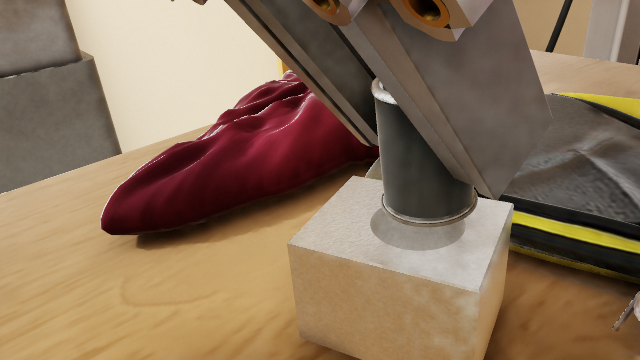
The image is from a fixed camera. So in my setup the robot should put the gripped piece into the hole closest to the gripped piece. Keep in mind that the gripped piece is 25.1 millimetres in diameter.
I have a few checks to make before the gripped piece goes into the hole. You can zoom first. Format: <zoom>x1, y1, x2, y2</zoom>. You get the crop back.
<zoom>340, 100, 560, 320</zoom>
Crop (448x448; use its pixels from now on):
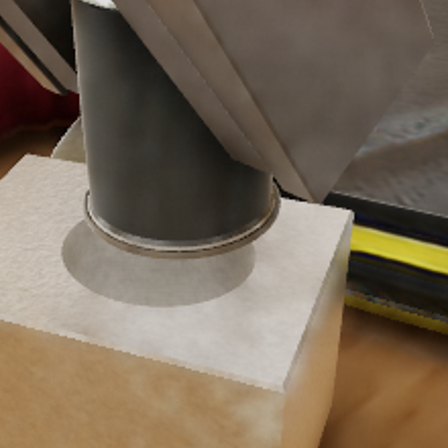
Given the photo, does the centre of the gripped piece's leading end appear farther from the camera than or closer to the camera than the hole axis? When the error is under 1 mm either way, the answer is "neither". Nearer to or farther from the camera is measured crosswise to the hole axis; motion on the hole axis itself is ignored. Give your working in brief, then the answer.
Lower end at [179, 202], hole at [156, 250]
Gap along the axis ≈ 9.2 mm
Pushed straight in, it lands at [178, 261]
Its miss has a component of 10.5 px closer to the camera
Scale that way ≈ 4.05 px/mm
Offset = 10.5 / 4.05 = 2.6 mm
Answer: closer
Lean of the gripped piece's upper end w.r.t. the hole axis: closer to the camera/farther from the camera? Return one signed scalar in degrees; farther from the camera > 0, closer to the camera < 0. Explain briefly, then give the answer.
Lower end at [179, 202]
10 mm back along its center line: [176, 136]
If it were straight, that would be at [181, 134]
The difference has a component of 1.8 px closer to the camera
At about 3.56 px/mm, that's 1.8 / 3.56 = 0.5 mm
Its upper end leans asin(0.5 / 10) = 3° that way, so its lower end points farther from the camera
Answer: -3
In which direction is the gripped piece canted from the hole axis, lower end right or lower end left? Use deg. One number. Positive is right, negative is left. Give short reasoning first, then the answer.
Lower end at [179, 202]
10 mm back along its center line: [176, 136]
If it were straight, that would be at [181, 134]
The difference has a component of 4.6 px left
At about 8.13 px/mm, that's 4.6 / 8.13 = 0.6 mm
Its upper end leans asin(0.6 / 10) = 3° that way, so its lower end points right
Answer: 3
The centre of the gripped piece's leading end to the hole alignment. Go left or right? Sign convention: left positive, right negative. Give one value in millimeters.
2.9
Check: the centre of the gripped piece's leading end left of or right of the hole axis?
right
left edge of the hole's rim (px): [61, 247]
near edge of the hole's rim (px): [155, 307]
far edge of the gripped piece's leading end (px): [179, 153]
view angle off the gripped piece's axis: 57°
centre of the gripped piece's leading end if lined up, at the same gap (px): [157, 192]
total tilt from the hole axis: 4°
